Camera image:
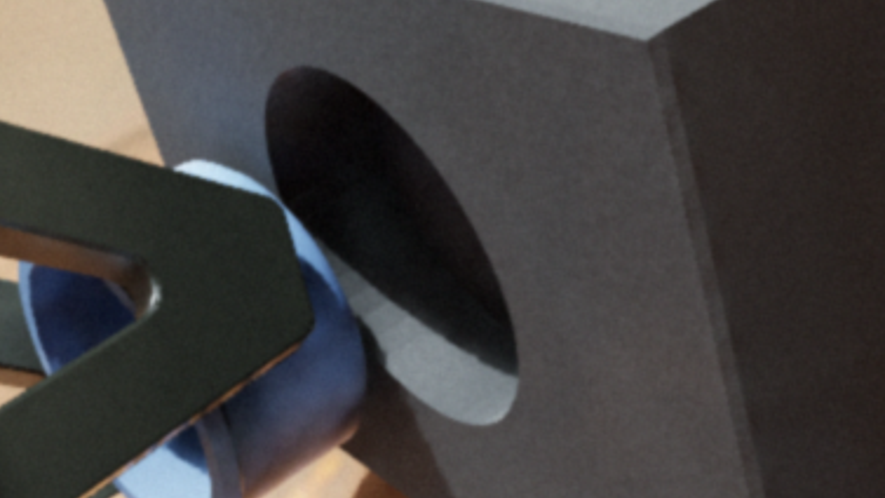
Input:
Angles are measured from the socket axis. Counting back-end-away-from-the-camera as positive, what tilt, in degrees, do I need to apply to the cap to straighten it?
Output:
7 degrees
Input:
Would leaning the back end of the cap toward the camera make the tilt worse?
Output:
Yes
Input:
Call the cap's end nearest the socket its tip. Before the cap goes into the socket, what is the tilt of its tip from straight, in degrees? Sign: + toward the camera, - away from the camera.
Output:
-7°
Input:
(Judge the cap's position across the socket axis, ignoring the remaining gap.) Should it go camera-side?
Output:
Yes.
